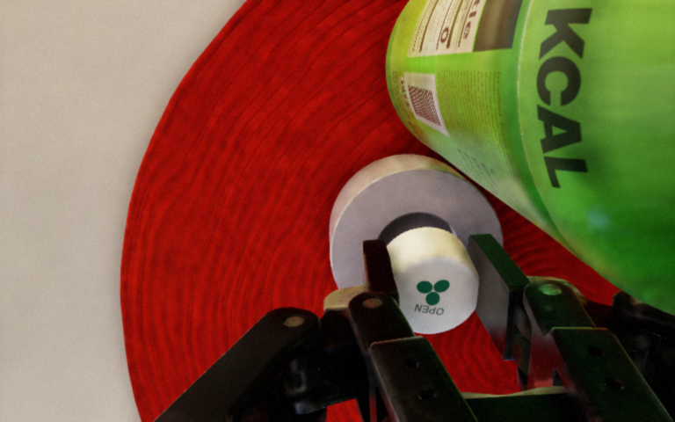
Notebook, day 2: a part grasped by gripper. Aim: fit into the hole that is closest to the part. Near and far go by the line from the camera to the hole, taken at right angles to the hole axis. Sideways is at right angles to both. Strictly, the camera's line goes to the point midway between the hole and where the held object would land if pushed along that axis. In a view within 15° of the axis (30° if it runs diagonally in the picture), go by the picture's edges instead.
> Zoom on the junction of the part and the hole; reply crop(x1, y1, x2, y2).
crop(340, 160, 510, 330)
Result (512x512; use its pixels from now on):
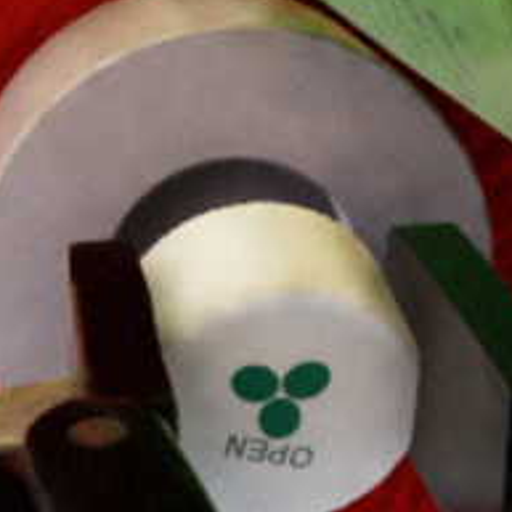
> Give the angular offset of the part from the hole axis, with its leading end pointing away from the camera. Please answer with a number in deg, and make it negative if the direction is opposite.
-10
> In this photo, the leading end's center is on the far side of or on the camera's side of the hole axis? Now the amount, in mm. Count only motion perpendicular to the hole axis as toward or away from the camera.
Camera's side, 2.2 mm
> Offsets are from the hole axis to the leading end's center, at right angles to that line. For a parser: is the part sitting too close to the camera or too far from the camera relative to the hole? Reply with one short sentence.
It is too close to the camera.
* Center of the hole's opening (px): x=232, y=282
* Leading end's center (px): x=249, y=319
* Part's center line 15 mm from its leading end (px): x=275, y=398
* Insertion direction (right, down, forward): [-0.02, -0.26, 0.97]
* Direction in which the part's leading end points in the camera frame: [-0.04, -0.44, 0.90]
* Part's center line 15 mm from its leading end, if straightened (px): x=275, y=373
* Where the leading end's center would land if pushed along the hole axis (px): x=223, y=267
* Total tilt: 11°
